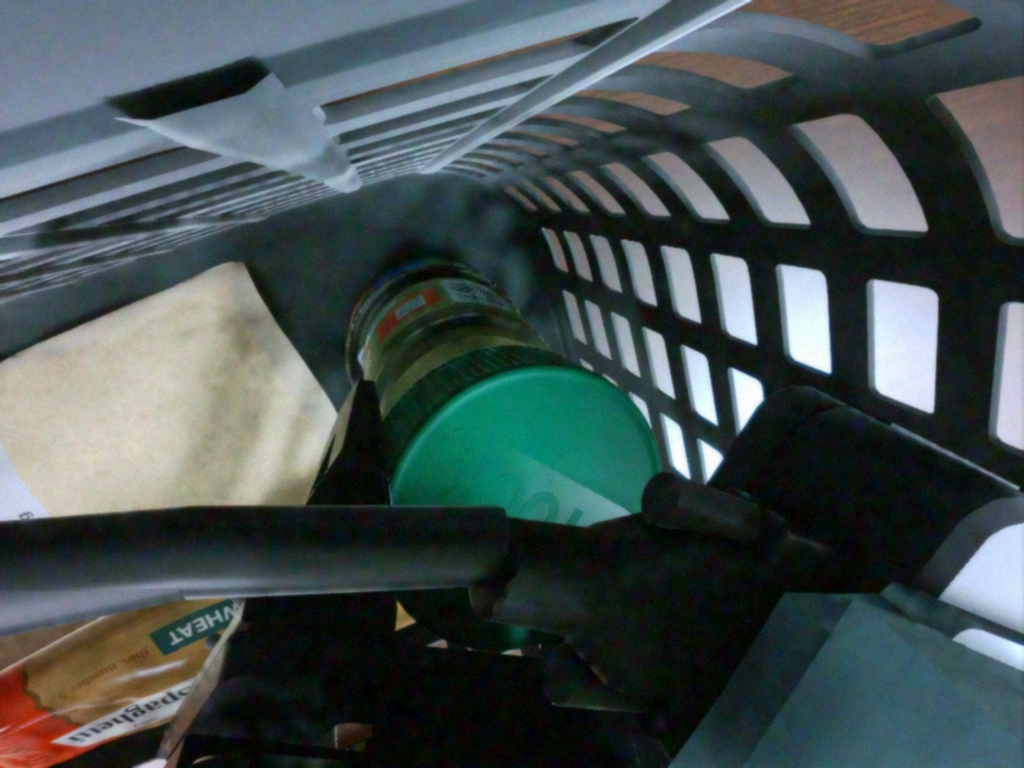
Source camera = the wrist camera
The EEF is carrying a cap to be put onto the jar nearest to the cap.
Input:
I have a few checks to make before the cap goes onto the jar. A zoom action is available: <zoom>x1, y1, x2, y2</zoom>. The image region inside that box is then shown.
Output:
<zoom>250, 228, 790, 768</zoom>
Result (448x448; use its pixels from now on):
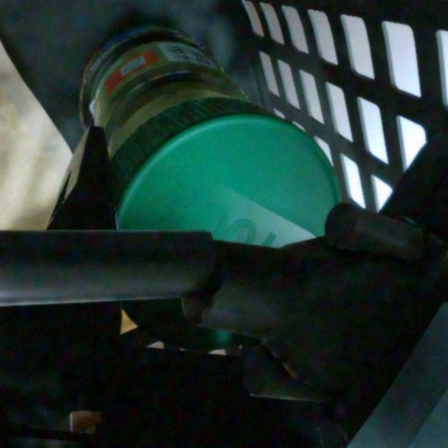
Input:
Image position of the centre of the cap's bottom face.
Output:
[209, 209]
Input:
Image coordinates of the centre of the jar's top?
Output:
[190, 166]
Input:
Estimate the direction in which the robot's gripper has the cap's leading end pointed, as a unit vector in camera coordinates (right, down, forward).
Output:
[-0.35, -0.21, 0.91]
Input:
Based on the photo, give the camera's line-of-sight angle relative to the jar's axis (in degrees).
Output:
28 deg
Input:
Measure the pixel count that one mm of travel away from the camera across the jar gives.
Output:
2.4
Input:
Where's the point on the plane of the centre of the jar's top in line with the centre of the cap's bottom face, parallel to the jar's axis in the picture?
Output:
[186, 155]
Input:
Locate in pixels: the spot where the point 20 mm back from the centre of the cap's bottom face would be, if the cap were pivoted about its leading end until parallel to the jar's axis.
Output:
[227, 250]
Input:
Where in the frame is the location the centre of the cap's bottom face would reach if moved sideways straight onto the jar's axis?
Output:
[215, 223]
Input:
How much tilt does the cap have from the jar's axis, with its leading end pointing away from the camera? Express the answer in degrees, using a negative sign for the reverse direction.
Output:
6
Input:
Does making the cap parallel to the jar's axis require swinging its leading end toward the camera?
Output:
Yes
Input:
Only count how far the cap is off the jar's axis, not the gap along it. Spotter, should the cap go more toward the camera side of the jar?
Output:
No
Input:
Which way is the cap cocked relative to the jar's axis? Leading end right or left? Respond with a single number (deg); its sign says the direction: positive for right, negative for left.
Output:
-9
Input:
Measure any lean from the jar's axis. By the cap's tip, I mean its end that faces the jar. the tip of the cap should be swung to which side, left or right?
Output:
right
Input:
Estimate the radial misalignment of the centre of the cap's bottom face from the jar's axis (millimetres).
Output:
5.0 mm
